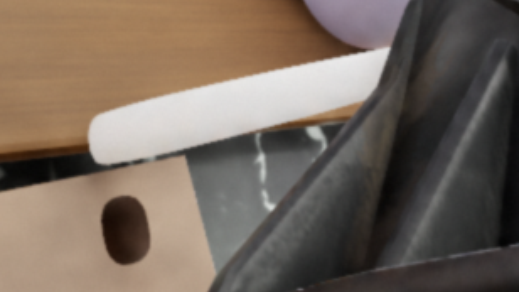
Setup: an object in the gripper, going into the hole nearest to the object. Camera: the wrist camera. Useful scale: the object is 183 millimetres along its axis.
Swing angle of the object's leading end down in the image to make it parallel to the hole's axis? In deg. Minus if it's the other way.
+4.5
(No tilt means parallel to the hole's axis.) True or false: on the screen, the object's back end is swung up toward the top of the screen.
False
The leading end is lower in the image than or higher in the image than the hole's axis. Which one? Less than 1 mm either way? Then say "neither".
Higher
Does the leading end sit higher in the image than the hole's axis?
Yes
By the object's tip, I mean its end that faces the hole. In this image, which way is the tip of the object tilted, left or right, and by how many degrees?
Left, 13.6 degrees
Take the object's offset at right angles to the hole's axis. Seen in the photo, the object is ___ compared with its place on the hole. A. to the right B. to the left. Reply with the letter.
B
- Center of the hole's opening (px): (126, 229)
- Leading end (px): (93, 141)
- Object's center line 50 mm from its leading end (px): (224, 109)
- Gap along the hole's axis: 2 mm
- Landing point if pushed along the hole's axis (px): (91, 143)
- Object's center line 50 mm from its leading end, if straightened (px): (183, 73)
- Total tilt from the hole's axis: 14.4°
